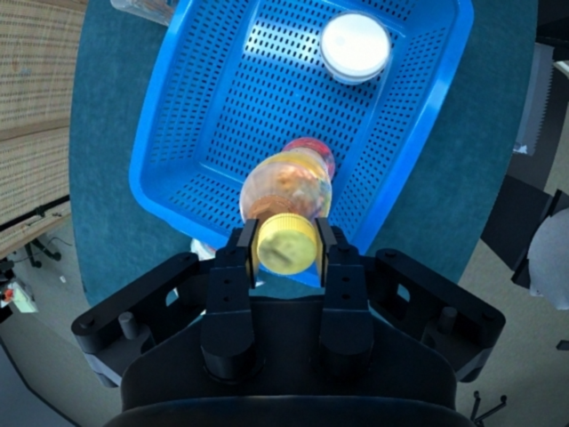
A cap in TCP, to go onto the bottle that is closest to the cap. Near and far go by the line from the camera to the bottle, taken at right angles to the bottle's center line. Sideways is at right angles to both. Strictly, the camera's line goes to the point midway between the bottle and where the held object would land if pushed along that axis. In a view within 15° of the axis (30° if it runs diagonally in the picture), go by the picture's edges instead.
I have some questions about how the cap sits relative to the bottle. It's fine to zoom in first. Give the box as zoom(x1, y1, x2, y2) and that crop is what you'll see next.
zoom(210, 150, 380, 320)
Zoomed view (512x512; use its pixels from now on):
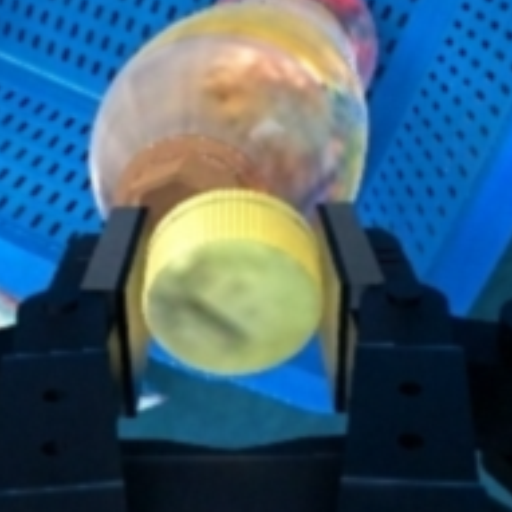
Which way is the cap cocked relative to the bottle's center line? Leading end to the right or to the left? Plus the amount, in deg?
Left, 12°
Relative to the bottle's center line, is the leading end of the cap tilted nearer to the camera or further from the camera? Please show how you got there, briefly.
Leading end at [233, 263]
10 mm back along its center line: [234, 297]
If it were straight, that would be at [224, 288]
The difference has a component of 5.6 px further from the camera
At about 5.33 px/mm, that's 5.6 / 5.33 = 1.1 mm
Its back end leans asin(1.1 / 10) = 6° that way, so its leading end points nearer to the camera
=> Nearer
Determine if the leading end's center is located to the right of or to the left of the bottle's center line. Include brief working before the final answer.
Leading end at [233, 263], bottle at [178, 237]
Gap along the axis ≈ 5.6 mm
Pushed straight on, it lands at [237, 250]
Its miss has a component of 59.2 px to the right
Scale that way ≈ 5.49 px/mm
Offset = 59.2 / 5.49 = 10.8 mm
=> Right
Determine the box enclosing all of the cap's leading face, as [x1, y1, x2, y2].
[146, 188, 319, 329]
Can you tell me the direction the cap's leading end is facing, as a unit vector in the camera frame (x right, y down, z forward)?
[-0.01, -0.50, 0.86]
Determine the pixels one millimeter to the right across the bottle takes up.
5.5
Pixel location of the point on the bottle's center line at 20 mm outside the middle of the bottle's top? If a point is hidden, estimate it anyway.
[153, 285]
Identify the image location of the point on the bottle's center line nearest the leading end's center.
[172, 249]
